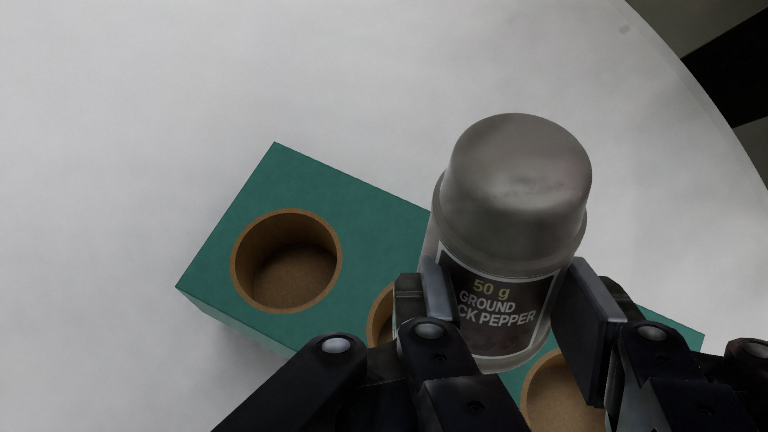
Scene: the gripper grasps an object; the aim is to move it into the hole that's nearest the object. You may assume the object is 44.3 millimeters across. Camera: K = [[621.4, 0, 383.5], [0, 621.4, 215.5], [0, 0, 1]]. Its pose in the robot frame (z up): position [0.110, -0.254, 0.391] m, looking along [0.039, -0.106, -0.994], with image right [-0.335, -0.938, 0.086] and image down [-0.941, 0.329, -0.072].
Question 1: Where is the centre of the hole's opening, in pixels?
(426, 329)

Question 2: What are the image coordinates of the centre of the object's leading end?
(478, 307)

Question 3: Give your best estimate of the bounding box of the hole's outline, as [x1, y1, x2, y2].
[372, 277, 480, 384]

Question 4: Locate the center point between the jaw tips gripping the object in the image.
(494, 290)

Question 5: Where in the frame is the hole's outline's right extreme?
(481, 328)

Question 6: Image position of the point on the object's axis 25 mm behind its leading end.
(492, 263)

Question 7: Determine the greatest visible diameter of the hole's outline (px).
110

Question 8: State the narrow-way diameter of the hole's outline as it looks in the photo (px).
106

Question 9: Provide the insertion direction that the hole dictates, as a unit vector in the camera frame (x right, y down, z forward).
[0.04, 0.42, 0.91]

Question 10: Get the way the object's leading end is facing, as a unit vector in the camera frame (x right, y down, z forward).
[-0.03, 0.60, 0.80]

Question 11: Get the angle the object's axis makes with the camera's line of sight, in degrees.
30

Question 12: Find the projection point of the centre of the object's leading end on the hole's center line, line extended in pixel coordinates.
(431, 260)

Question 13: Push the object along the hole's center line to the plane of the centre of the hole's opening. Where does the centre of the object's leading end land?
(460, 364)

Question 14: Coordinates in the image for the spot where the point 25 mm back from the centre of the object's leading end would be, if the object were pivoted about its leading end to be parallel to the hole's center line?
(487, 281)

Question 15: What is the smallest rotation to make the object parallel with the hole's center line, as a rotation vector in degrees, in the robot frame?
[-7, -10, 3]

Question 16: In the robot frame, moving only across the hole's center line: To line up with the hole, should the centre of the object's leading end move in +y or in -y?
+y

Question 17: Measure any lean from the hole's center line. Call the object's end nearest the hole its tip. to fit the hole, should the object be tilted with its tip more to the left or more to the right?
right

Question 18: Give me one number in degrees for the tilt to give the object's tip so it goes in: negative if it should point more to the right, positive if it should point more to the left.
-4°

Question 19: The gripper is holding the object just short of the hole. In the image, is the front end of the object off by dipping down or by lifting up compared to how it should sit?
down

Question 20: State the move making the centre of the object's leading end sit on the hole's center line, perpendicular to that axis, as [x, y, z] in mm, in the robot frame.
[18.3, 8.0, -7.4]

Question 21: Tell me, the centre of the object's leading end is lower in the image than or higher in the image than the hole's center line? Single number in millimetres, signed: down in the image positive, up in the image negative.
15.8

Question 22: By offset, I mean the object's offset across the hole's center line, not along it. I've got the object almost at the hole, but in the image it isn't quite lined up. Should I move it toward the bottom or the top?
top

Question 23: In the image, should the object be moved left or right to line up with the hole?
Left

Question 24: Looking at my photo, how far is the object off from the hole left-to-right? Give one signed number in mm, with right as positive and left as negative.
+14.3 mm
